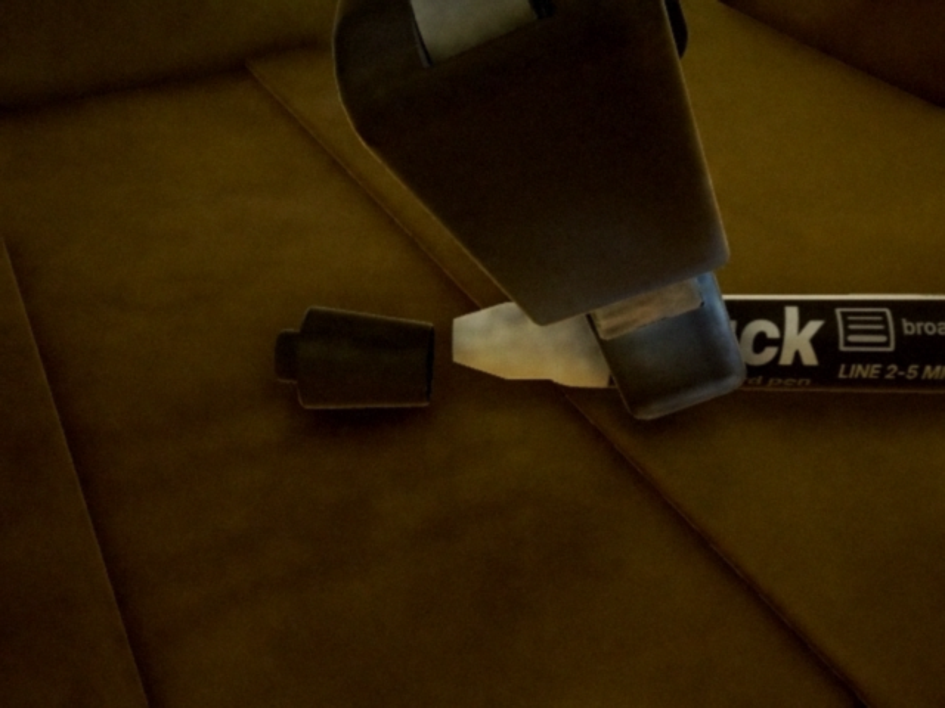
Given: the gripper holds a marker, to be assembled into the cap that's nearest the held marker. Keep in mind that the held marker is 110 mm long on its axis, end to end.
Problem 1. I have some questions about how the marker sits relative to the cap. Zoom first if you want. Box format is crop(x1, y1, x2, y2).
crop(360, 200, 630, 470)
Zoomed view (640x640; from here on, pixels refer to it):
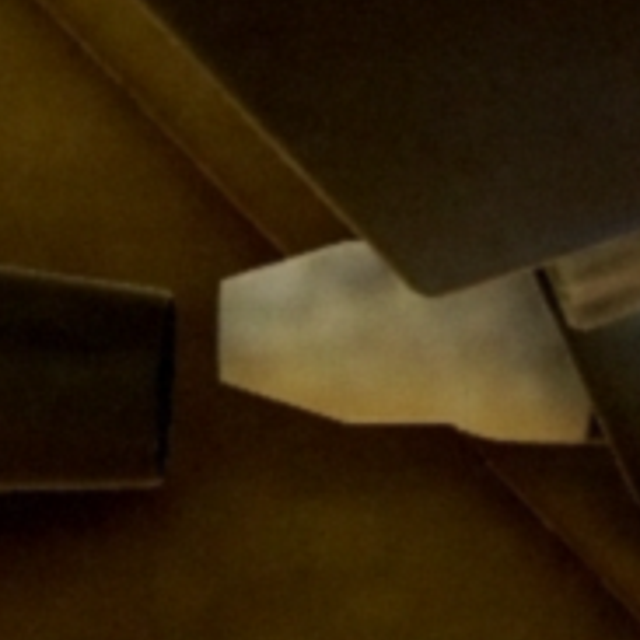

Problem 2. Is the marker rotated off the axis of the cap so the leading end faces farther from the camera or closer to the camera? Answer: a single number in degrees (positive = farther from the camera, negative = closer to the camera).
0

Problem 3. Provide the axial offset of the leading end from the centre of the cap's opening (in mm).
4.2

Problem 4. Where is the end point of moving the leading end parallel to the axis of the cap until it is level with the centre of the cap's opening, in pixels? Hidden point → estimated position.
(169, 327)

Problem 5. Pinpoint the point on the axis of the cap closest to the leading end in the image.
(215, 391)

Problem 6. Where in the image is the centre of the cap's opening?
(162, 388)

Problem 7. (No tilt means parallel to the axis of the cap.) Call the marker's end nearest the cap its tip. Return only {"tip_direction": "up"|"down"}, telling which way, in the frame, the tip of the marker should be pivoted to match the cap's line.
{"tip_direction": "up"}

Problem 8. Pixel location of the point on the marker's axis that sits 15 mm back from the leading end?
(410, 332)

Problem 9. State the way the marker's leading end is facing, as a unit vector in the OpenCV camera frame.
[-1.00, -0.01, 0.03]

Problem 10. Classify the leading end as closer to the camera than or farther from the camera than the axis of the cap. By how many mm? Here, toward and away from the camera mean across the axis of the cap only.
Hard to tell from this view: probably between 9.0 mm closer and 6.0 mm farther. A closer look or another angle would help.
